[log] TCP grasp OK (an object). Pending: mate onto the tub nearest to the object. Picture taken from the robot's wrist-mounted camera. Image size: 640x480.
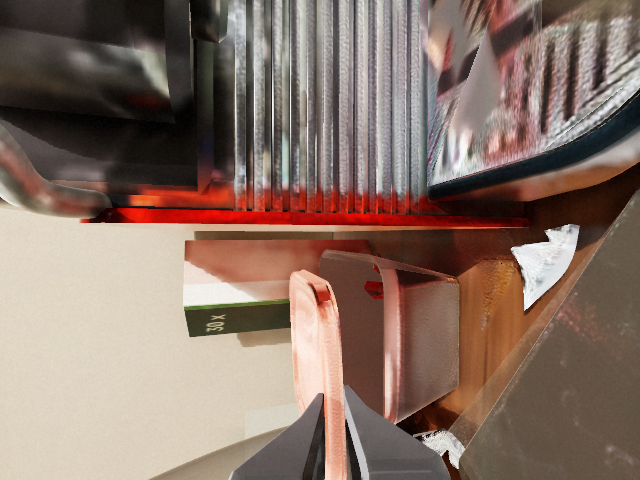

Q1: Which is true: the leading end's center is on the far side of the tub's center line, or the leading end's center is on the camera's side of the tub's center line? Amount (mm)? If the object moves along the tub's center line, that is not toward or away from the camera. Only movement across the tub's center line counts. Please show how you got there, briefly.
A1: Leading end at [317, 357], tub at [344, 327]
Gap along the axis ≈ 17.5 mm
Pushed straight on, it lands at [343, 354]
Its miss has a component of 4.3 px away from the camera
Scale that way ≈ 0.59 px/mm
Offset = 4.3 / 0.59 = 7.3 mm
Answer: Far side, 7.3 mm

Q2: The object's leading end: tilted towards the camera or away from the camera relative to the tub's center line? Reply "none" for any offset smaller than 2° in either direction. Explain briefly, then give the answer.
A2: If it were straight, the object would be seen about 72° from end-on
It's seen about 79° from end-on
Its rear end leans 79 - 72 = 7° away from the camera, so its leading end points towards the camera
Answer: Towards

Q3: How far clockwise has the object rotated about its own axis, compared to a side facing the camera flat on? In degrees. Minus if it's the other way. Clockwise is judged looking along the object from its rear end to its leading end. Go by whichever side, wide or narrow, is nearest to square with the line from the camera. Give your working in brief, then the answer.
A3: Across its leading end, its midline runs from [313, 274] to [321, 440]
Square to the camera, that would run from [308, 276] to [329, 454]
So it's rolled about 21° clockwise
Answer: 21

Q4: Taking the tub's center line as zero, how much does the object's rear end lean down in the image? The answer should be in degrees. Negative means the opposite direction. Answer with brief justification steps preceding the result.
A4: Leading end at [317, 357]
10 mm back along its center line: [302, 360]
If it were straight, that would be at [302, 359]
The difference has a component of 0.1 px down in the image
At about 1.71 px/mm, that's 0.1 / 1.71 = 0.1 mm
Its rear end leans asin(0.1 / 10) = 1° that way, so its leading end points up in the image
Answer: 1

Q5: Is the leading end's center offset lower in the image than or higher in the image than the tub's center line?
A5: Lower
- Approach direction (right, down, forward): [0.94, 0.00, 0.33]
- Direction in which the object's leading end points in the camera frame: [0.97, -0.05, 0.23]
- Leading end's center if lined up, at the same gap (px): [318, 329]
